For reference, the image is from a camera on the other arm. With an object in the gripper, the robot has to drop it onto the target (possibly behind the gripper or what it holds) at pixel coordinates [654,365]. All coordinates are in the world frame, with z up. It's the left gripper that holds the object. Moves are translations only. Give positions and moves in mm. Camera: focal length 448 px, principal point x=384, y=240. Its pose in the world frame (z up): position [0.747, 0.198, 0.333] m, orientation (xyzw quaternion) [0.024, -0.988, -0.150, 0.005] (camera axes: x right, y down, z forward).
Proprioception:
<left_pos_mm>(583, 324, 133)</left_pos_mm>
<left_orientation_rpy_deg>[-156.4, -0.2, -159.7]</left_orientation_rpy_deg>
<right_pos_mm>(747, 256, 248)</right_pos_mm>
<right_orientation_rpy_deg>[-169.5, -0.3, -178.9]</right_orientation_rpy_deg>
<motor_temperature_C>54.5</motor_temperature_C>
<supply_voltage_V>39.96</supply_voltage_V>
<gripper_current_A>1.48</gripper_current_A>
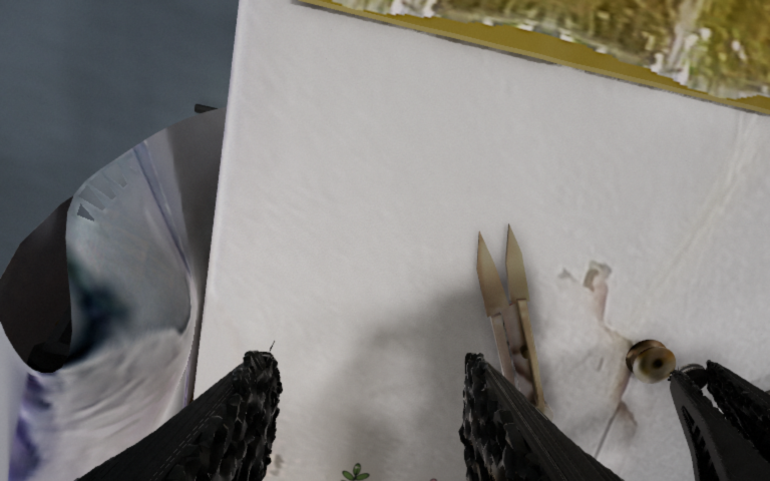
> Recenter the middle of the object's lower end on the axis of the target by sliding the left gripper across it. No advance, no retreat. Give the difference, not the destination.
(7, 5, 0)
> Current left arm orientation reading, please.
[-156.4, -0.2, -159.7]
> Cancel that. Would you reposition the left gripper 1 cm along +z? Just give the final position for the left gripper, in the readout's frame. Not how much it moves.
(583, 324, 143)
